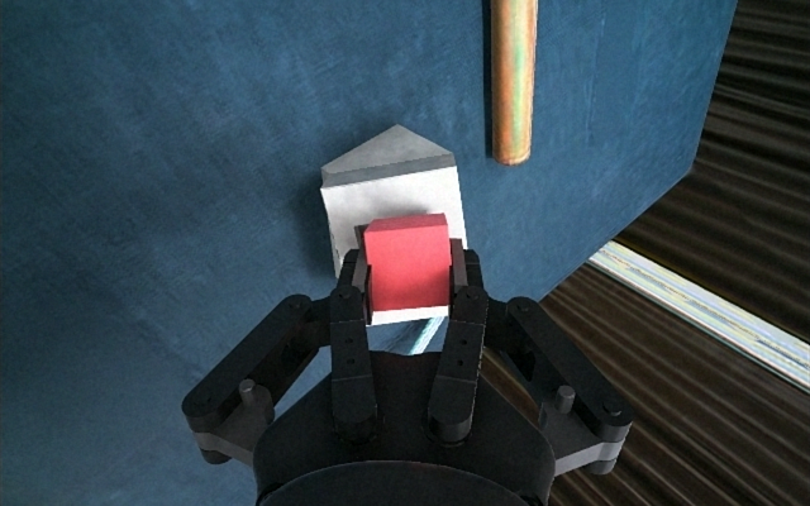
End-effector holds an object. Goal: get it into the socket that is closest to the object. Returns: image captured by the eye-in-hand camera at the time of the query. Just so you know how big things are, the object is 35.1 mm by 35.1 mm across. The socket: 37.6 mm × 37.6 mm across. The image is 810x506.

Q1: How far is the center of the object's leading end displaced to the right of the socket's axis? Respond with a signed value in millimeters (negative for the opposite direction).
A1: 7.5

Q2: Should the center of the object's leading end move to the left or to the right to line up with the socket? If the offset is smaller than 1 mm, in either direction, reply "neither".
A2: left

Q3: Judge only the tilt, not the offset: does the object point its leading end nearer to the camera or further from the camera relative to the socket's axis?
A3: further

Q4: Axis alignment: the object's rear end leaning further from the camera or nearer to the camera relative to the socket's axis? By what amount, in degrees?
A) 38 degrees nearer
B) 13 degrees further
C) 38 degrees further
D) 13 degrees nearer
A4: D

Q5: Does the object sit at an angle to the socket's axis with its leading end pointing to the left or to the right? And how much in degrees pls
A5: right, 1 degree

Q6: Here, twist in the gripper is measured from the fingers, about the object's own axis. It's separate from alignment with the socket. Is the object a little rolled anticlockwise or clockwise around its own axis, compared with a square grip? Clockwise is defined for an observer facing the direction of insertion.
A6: anticlockwise

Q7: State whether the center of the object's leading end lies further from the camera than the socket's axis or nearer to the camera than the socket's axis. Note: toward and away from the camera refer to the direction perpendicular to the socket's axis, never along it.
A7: nearer

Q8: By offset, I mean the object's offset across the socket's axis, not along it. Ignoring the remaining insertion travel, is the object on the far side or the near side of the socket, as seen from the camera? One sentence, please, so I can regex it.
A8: It is on the near side.

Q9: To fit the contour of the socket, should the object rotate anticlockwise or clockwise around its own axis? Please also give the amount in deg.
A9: anticlockwise, 4 degrees

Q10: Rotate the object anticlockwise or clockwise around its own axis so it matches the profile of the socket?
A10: anticlockwise
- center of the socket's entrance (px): (396, 253)
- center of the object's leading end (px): (412, 251)
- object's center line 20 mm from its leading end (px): (410, 260)
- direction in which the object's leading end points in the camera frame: [0.04, -0.22, 0.97]
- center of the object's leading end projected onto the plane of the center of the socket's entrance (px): (412, 242)
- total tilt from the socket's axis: 13 degrees
